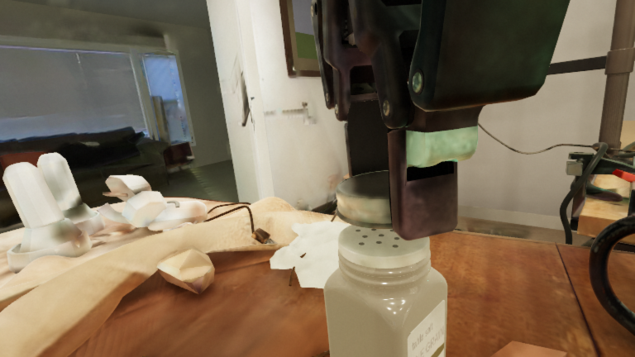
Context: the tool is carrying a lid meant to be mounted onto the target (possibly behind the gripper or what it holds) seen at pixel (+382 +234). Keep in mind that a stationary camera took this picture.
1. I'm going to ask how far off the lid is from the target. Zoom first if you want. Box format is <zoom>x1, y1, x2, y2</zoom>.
<zoom>320, 110, 540, 330</zoom>
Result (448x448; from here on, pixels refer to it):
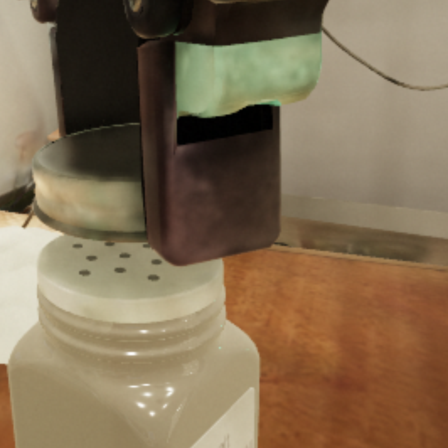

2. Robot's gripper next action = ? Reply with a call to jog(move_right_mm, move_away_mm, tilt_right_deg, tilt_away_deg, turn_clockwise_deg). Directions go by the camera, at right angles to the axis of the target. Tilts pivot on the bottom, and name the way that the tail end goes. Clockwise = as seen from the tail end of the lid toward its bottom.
jog(-3.0, 0.0, 2, 1, 0)
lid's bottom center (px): (139, 199)
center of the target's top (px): (126, 254)
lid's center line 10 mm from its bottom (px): (135, 153)
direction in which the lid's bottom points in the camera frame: [0.13, 0.96, 0.25]

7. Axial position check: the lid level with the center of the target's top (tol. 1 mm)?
no
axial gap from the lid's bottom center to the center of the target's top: 12.6 mm
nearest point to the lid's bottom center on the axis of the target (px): (124, 199)
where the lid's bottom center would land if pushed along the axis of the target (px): (141, 254)
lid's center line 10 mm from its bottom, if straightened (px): (137, 153)
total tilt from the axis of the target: 2 degrees
